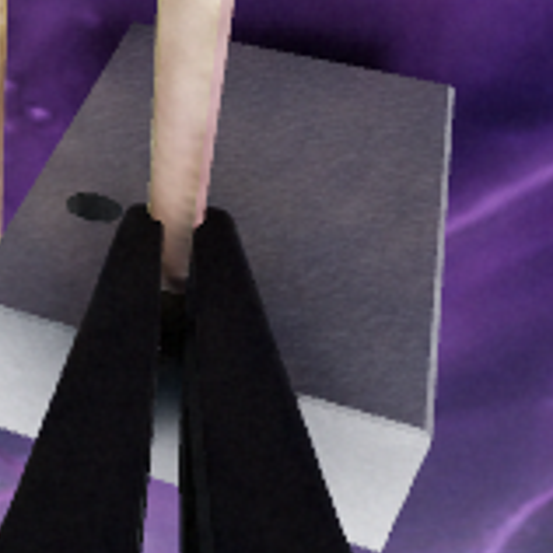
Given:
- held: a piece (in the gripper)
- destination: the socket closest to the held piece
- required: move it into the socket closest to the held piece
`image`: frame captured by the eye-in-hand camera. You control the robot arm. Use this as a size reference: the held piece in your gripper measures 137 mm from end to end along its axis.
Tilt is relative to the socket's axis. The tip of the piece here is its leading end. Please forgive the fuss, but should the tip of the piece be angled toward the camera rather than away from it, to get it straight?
Yes
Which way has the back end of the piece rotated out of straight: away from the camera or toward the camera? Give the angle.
Toward the camera, 19°
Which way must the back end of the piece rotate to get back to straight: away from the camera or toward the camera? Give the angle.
Away from the camera, 19°
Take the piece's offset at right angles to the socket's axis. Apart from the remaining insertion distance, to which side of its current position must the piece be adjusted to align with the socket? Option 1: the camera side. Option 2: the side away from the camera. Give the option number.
2
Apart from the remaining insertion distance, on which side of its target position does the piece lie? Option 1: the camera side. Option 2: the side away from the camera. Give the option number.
1
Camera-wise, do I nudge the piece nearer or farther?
farther
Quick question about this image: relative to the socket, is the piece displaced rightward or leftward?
It's displaced rightward.
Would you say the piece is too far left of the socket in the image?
No
